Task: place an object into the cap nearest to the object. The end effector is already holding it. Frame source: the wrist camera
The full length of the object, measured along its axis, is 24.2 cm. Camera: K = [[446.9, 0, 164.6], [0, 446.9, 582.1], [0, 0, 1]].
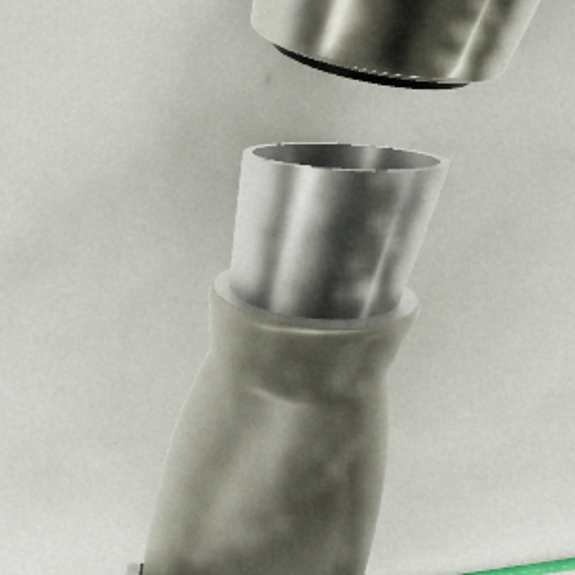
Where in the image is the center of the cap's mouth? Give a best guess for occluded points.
(371,56)
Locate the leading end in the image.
(343,155)
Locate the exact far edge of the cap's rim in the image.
(377,36)
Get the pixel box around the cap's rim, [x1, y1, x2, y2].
[274, 29, 470, 88]
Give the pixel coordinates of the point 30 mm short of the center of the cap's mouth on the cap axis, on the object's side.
(308,254)
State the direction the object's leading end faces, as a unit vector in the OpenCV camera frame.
[0.01, -0.65, -0.76]
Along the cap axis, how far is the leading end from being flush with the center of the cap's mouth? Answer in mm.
7.0 mm
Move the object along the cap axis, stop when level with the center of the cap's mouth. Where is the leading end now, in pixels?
(363,91)
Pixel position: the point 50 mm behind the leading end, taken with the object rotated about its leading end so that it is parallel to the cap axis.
(260,413)
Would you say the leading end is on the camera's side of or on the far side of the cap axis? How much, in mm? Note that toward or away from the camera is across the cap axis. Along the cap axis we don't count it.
camera's side, 22.7 mm
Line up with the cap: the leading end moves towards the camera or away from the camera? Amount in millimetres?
away, 22.7 mm
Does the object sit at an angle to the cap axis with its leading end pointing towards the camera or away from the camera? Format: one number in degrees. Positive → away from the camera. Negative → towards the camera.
9
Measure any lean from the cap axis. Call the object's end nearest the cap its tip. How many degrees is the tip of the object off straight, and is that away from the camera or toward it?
9°, away from the camera
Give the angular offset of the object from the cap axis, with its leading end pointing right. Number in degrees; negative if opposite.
-7
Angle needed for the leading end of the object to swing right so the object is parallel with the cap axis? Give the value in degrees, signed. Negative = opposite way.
7
